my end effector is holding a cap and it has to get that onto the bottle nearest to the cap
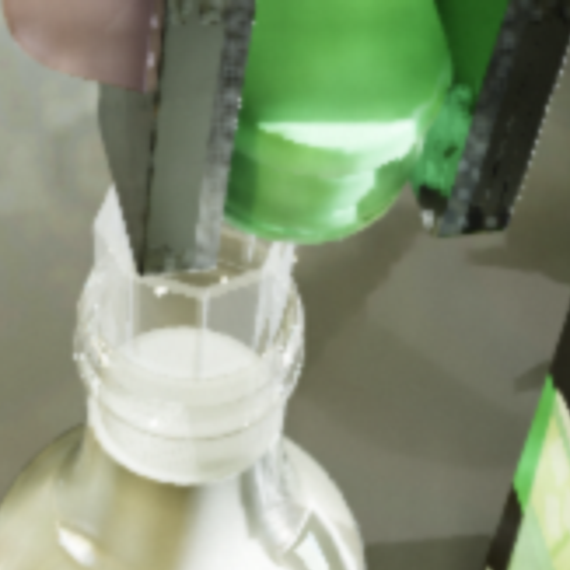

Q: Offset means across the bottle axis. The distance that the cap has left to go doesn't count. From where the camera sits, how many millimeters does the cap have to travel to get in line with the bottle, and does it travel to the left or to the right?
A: 8.5 mm, to the left
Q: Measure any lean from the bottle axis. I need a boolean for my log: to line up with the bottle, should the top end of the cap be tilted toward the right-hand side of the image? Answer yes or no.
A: no
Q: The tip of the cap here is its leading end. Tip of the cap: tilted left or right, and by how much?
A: Left by 6°
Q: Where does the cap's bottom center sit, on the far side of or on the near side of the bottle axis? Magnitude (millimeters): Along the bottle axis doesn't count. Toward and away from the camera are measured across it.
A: far side, 8.2 mm
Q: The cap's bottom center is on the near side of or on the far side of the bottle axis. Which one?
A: far side
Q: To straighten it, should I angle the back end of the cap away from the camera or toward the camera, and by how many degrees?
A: Away from the camera, 12 degrees
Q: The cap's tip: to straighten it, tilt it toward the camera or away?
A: Toward, by 12°.
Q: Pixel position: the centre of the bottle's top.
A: [196, 221]
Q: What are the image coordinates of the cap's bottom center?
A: [289, 135]
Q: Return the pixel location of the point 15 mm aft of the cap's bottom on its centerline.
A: [317, 45]
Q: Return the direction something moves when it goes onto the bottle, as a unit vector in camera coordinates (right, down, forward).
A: [-0.06, 0.54, 0.84]
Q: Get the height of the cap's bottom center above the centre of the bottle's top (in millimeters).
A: 4.7 mm
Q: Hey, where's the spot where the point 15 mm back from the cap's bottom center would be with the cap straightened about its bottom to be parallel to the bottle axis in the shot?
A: [303, 18]
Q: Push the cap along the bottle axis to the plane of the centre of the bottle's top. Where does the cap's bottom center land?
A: [285, 168]
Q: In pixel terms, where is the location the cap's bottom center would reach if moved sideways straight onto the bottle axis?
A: [198, 187]
